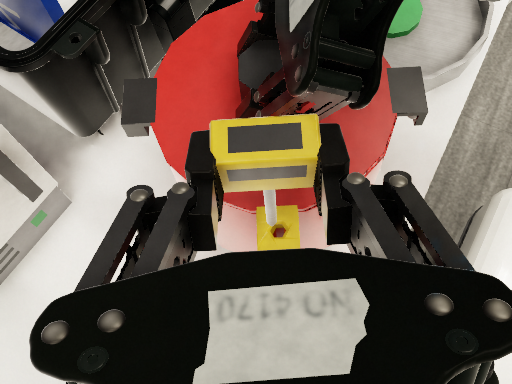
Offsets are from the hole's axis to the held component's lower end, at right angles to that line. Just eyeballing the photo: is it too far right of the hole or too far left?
It's too far left.
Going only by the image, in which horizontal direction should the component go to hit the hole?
Rightward
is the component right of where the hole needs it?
no
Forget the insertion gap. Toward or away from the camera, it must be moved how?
Away from the camera
